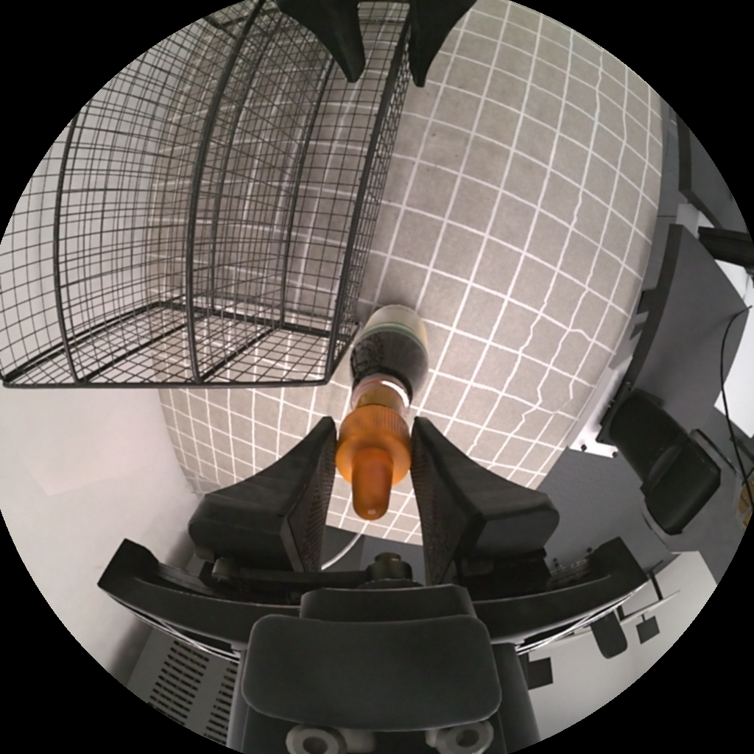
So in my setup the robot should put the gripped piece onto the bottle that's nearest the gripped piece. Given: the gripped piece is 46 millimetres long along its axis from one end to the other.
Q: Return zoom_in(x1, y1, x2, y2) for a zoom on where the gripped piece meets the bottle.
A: zoom_in(290, 380, 470, 560)
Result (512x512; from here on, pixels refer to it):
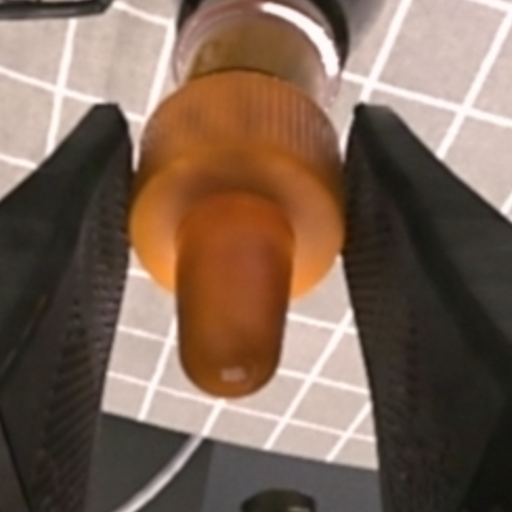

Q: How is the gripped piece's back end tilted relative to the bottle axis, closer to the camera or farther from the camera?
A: closer

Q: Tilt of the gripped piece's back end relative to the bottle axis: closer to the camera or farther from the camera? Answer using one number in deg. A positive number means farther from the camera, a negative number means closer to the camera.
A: -7

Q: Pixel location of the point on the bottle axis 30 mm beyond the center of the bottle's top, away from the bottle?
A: (213, 260)

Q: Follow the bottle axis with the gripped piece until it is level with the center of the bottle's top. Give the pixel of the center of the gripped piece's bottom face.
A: (246, 130)

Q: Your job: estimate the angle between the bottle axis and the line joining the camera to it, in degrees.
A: 37°

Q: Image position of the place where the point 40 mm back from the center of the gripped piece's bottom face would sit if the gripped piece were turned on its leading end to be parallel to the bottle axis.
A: (194, 366)

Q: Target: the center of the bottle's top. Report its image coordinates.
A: (242, 130)

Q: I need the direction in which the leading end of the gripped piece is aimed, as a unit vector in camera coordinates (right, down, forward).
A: [0.02, -0.34, 0.94]

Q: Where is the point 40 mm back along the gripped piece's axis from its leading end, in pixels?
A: (227, 345)

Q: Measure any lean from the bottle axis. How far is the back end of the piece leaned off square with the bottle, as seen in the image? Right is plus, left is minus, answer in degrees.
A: 5°

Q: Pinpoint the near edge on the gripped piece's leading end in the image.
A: (258, 71)

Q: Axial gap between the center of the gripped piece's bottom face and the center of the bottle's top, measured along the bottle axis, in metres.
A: 0.008 m
